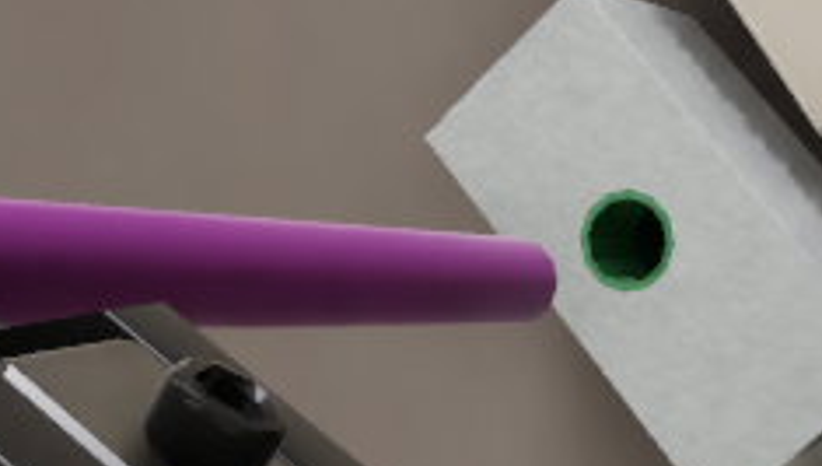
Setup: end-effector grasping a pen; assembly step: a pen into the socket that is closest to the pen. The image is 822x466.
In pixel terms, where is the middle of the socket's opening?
(626, 240)
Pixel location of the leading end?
(518, 281)
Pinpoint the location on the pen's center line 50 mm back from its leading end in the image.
(222, 272)
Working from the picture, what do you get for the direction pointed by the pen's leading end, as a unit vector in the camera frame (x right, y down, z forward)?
[0.48, 0.13, 0.87]
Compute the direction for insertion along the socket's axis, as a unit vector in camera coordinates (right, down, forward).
[0.49, 0.11, 0.87]
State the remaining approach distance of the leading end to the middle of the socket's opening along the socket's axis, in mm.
30.4 mm
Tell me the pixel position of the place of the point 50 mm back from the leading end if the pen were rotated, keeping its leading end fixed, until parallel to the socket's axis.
(217, 286)
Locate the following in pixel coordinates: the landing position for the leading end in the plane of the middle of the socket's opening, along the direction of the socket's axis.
(641, 278)
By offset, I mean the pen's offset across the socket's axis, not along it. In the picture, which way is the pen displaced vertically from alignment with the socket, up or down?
Down
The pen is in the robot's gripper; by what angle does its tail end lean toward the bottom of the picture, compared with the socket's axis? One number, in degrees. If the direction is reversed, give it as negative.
-1.3
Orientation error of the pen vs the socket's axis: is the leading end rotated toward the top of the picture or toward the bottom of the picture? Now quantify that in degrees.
Down, 1.3°
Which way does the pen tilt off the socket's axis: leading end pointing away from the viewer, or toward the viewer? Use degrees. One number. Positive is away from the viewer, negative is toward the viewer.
0.5
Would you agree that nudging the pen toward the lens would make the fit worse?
Yes
